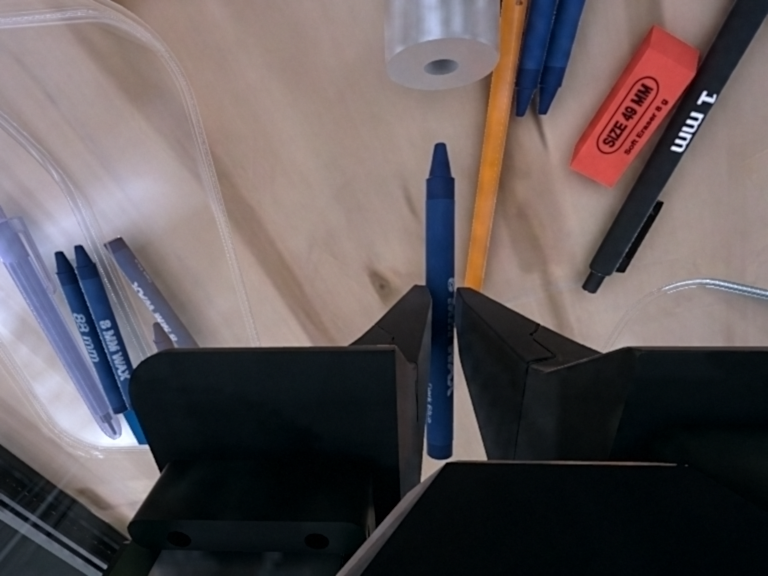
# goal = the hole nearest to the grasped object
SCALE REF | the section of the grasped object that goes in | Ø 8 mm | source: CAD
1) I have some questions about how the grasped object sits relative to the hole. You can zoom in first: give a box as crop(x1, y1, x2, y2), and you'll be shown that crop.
crop(270, 20, 550, 300)
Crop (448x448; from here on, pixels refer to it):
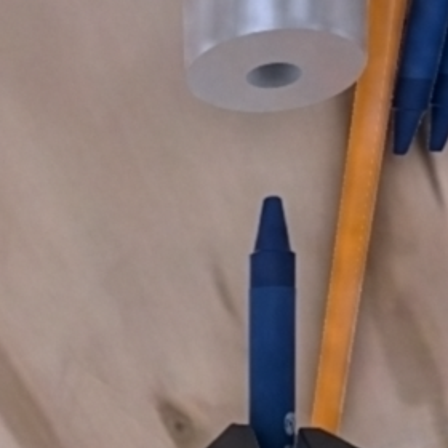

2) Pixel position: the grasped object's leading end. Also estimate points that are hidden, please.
(272, 197)

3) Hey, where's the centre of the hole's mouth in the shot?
(273, 76)

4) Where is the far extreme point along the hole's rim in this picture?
(273, 88)

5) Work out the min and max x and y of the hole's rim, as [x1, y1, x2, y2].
[245, 62, 302, 88]

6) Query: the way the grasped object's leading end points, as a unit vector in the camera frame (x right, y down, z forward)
[-0.02, -0.99, -0.13]

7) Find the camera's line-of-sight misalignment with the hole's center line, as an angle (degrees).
67

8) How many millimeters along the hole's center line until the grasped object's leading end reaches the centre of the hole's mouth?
18.4 mm

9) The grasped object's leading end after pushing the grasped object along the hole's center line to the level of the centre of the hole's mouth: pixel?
(271, 80)

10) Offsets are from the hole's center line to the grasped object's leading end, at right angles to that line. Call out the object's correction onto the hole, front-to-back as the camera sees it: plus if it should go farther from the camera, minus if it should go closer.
-1.6 mm

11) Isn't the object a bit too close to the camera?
No
